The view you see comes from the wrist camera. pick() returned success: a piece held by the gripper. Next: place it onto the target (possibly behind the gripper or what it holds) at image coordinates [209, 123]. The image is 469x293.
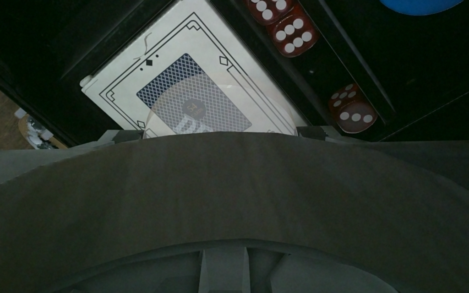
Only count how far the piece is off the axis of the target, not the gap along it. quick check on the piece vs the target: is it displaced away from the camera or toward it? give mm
away from the camera, 1.7 mm

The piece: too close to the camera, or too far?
Too far

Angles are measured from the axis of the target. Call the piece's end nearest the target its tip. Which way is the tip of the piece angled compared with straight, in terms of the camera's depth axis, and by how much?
Toward the camera, 4.2°

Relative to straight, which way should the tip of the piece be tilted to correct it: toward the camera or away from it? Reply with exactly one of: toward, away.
away

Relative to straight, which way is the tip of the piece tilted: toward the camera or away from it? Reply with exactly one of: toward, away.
toward

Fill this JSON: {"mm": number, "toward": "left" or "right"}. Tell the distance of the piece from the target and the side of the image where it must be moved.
{"mm": 5.8, "toward": "left"}

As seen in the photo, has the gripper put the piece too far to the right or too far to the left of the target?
It has put it too far to the right.

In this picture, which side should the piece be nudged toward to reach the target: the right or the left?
It should be nudged toward the left.

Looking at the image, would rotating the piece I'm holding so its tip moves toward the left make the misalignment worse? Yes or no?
Yes

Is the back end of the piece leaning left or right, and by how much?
Right, 7.2°
